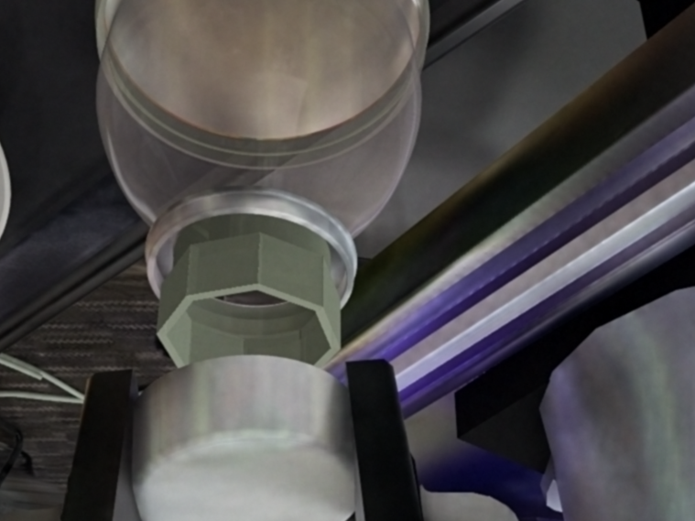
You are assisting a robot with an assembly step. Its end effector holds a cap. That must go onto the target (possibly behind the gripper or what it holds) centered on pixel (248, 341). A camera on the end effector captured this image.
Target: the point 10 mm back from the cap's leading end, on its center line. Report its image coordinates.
(247, 479)
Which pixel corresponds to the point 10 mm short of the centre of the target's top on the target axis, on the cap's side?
(246, 394)
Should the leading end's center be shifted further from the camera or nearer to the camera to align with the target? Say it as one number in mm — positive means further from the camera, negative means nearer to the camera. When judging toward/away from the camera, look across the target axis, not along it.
+1.5
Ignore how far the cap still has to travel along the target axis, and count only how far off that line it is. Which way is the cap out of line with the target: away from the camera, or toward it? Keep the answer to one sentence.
It is out of line toward the camera.
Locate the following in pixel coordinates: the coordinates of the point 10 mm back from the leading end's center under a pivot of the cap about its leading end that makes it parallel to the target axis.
(240, 480)
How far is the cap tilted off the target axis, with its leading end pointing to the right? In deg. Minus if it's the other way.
-5.0
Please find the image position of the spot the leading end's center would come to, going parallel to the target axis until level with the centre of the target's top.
(248, 335)
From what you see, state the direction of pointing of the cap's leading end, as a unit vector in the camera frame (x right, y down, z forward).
[-0.05, -0.85, 0.53]
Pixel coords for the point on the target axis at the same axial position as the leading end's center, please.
(244, 427)
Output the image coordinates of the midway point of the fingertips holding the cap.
(245, 413)
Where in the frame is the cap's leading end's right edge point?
(358, 419)
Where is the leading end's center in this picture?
(243, 422)
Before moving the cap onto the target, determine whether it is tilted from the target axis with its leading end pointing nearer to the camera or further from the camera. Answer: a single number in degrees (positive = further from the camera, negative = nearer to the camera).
+0.9
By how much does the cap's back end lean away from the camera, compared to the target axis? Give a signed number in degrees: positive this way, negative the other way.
-0.9
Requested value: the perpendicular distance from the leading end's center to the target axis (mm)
1.5 mm
